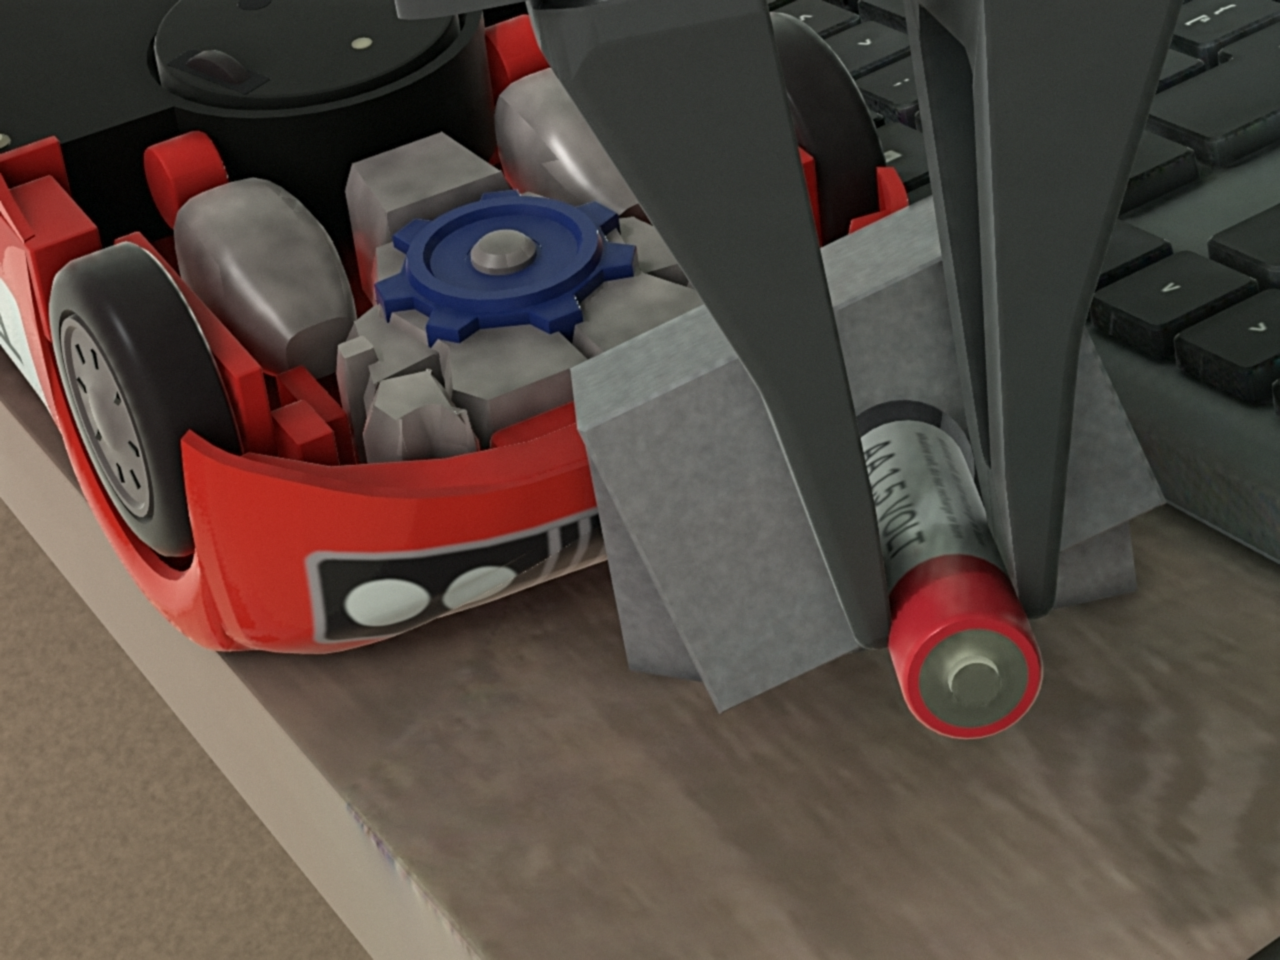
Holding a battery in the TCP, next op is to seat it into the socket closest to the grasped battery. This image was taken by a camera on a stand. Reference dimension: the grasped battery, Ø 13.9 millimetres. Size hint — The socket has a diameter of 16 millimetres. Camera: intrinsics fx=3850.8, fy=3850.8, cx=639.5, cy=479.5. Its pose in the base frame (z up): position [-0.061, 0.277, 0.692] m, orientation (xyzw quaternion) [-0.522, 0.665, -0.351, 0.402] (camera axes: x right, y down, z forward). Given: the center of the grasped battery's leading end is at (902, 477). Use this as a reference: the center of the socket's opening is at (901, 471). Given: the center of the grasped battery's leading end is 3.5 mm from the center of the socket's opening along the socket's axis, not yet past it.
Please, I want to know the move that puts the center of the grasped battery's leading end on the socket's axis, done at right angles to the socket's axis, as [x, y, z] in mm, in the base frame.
[-0.1, -0.2, -0.2]

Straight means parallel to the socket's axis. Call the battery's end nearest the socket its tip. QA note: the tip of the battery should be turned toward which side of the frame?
Right

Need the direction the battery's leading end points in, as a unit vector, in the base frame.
[1.00, -0.05, -0.02]

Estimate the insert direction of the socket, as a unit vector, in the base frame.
[0.98, -0.05, -0.21]

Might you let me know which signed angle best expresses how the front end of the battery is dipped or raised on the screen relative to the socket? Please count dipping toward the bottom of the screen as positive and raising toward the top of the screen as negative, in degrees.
-11°

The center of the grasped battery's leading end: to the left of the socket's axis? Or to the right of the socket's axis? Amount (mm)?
0.3 mm left

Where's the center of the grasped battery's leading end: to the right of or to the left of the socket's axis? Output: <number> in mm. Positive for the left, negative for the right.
+0.3

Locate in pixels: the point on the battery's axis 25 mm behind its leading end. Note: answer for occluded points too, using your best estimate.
(937, 574)

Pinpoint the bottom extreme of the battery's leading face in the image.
(899, 535)

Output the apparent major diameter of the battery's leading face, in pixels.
129

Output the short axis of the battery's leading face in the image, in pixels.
115

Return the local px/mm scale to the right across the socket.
9.1

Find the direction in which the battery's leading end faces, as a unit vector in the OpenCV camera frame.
[-0.08, -0.40, 0.91]

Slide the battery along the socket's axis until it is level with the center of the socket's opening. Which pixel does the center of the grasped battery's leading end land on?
(899, 469)
